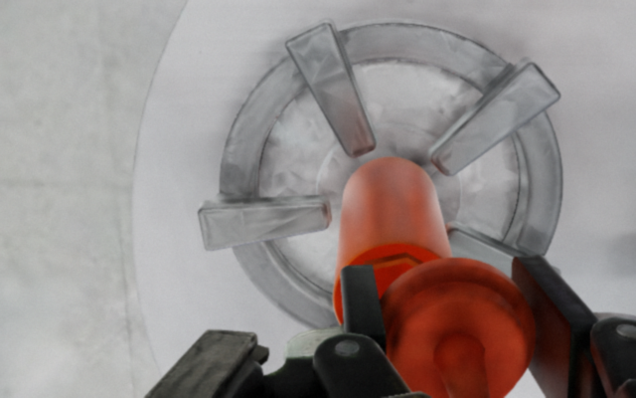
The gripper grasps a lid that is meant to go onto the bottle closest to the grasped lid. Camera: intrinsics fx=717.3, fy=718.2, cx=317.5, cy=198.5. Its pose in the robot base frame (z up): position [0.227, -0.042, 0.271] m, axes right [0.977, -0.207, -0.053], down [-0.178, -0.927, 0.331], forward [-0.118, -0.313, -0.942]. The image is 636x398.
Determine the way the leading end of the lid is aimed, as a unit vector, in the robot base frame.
[-0.07, -0.04, -1.00]
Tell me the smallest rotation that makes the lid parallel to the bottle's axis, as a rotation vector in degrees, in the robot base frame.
[2, -4, 0]
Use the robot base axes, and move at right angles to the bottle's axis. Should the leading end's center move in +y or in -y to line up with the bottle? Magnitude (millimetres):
-y, 9.3 mm
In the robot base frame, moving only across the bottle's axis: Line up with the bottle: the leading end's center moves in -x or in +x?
-x
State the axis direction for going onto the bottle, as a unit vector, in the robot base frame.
[0.00, 0.00, -1.00]
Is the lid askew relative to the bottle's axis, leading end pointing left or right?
Left
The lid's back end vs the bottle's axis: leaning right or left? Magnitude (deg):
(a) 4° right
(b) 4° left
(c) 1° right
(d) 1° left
a
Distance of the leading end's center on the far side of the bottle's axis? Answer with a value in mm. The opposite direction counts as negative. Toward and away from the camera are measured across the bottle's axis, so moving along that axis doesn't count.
-9.4
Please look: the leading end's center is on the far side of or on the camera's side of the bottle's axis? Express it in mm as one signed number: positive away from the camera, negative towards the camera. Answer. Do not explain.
-9.4
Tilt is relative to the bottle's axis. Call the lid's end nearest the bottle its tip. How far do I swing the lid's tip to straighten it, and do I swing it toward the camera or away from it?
2°, toward the camera
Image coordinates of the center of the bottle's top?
(397, 307)
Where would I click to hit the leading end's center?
(450, 330)
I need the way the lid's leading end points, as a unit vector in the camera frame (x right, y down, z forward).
[0.00, -0.28, 0.96]
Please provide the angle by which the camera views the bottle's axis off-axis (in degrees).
28°
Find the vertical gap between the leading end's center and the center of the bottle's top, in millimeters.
31.7 mm
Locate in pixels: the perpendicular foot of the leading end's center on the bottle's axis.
(404, 373)
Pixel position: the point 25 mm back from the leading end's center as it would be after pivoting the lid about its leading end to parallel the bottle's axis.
(466, 396)
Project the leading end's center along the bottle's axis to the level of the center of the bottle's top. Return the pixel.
(435, 269)
